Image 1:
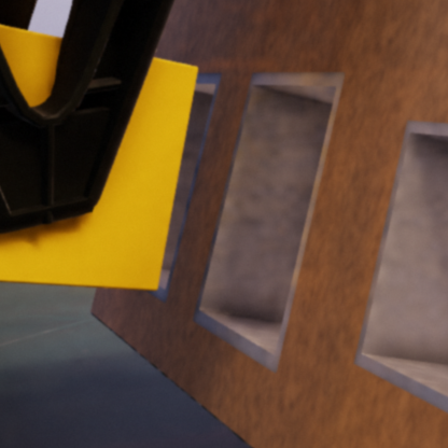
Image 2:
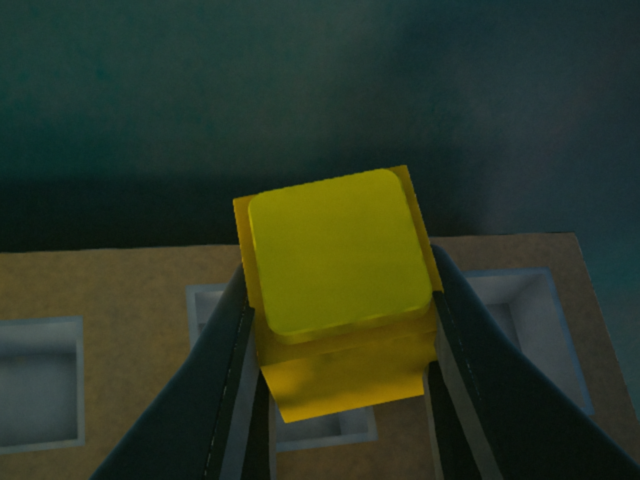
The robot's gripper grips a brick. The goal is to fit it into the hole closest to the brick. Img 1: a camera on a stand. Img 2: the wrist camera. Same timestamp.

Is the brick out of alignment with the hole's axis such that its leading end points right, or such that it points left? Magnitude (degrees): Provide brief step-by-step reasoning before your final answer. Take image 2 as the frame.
Leading end at (344, 336)
30 mm back along its center line: (339, 279)
If it were straight, that would be at (388, 281)
The difference has a component of 47.2 px left
At about 5.37 px/mm, that's 47.2 / 5.37 = 8.8 mm
Its tail end leans asin(8.8 / 30) = 17° that way, so its leading end points right
=> right, 17 degrees

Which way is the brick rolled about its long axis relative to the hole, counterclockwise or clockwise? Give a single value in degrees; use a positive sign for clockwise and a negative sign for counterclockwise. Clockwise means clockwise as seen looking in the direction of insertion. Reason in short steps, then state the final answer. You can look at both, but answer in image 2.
Across its leading end, its midline runs from (272, 351) to (416, 321)
Matched to the hole, that would run from (272, 348) to (417, 323)
So it's rolled about 2° counterclockwise
=> -2
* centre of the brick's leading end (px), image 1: (121, 168)
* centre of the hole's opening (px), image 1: (262, 206)
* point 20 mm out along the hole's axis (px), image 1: (129, 180)
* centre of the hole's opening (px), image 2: (280, 361)
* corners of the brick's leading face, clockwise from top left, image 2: (261, 284), (399, 256), (436, 392), (284, 423)
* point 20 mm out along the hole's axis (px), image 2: (297, 332)
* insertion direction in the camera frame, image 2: [-0.23, 0.45, 0.86]
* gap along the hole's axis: 19.1 mm
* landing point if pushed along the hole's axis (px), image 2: (323, 362)
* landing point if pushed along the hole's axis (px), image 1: (243, 192)

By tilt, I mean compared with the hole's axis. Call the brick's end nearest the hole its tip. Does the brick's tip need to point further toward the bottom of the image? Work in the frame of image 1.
Yes

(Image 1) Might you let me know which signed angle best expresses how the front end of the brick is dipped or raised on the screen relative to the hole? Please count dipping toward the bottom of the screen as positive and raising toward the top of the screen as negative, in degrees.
-3°

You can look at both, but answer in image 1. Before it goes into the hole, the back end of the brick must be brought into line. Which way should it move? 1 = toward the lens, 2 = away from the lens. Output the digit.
2
